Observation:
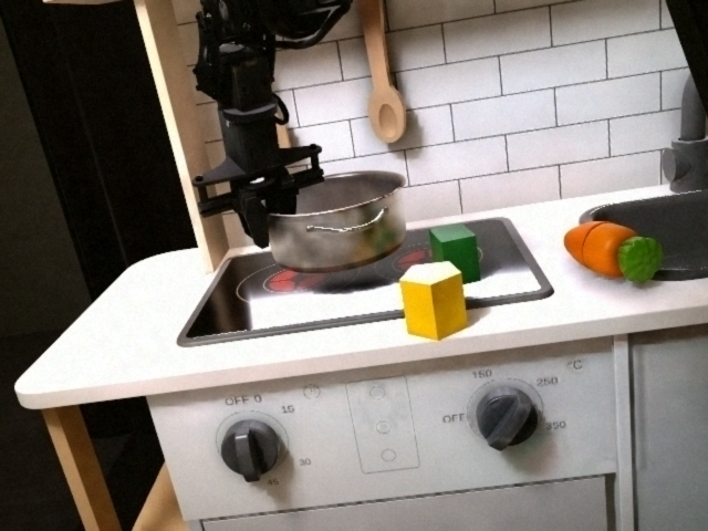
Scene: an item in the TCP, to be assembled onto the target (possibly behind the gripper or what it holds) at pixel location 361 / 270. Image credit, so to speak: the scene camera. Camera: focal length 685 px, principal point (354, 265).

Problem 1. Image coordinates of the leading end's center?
(341, 251)
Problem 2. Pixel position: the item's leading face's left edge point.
(282, 262)
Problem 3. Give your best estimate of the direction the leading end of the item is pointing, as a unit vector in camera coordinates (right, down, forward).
[0.17, 0.92, 0.34]
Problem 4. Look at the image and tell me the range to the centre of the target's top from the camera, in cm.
58.0 cm
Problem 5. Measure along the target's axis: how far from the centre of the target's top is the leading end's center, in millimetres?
22.1 mm
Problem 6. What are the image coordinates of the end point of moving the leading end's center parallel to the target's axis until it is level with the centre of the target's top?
(345, 276)
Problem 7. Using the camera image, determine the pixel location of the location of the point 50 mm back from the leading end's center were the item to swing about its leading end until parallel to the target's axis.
(330, 193)
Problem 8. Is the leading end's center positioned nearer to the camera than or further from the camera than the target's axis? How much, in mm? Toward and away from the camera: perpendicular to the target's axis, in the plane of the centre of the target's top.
Unclear from this view: probably between 12.0 mm nearer and 1.0 mm nearer. A closer look or another angle would help.
